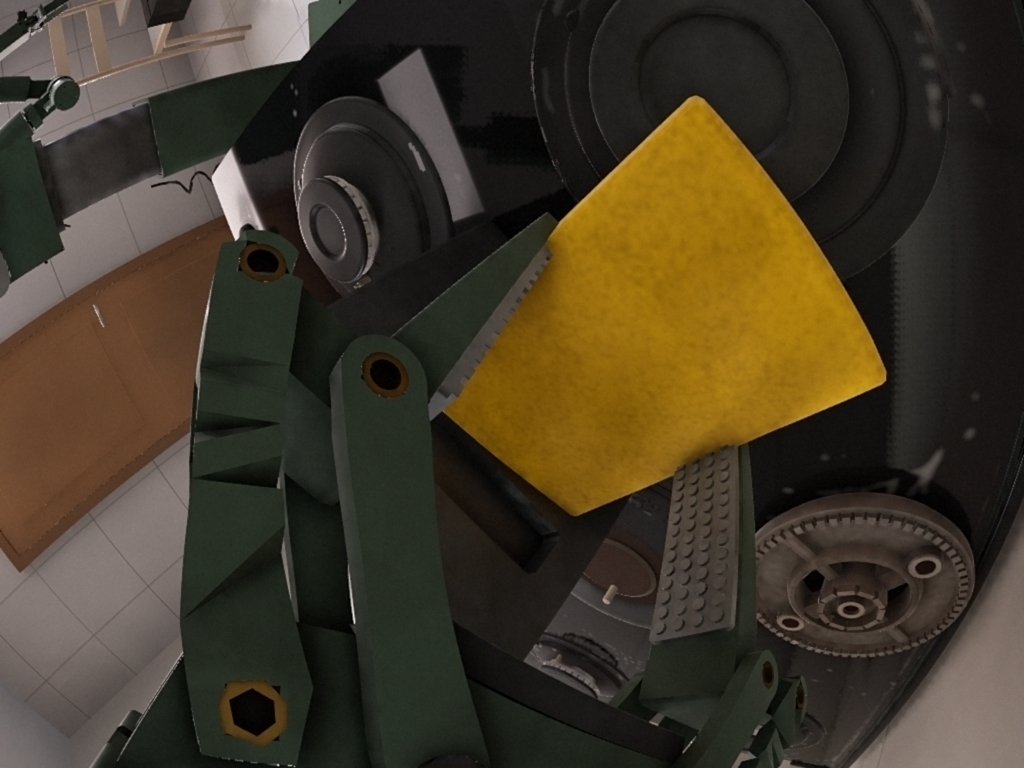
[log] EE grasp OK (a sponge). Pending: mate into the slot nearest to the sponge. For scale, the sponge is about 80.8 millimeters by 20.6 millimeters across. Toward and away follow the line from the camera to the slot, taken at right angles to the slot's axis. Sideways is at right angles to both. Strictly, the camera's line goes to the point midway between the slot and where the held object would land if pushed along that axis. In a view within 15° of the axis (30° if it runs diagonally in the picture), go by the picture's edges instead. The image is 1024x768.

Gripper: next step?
Tilt the sponge's tail end 8° to the near side, pivoting on its leading end. Roll it 12° clockwise, as seen from its tail end. Move the sponge 5.5 mm toward the bottom of the picture and 18.2 mm to the near side. Then push it straight in.
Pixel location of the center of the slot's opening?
(468, 475)
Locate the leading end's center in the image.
(502, 436)
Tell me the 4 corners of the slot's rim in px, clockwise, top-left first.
(365, 404), (409, 370), (562, 535), (530, 579)
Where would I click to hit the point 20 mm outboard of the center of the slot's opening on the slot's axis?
(495, 460)
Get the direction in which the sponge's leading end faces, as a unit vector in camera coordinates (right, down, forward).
[-0.59, 0.44, 0.68]
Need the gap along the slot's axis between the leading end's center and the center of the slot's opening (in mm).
4.0 mm
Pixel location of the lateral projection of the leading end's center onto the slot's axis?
(473, 472)
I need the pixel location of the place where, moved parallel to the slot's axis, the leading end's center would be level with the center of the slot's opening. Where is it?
(497, 439)
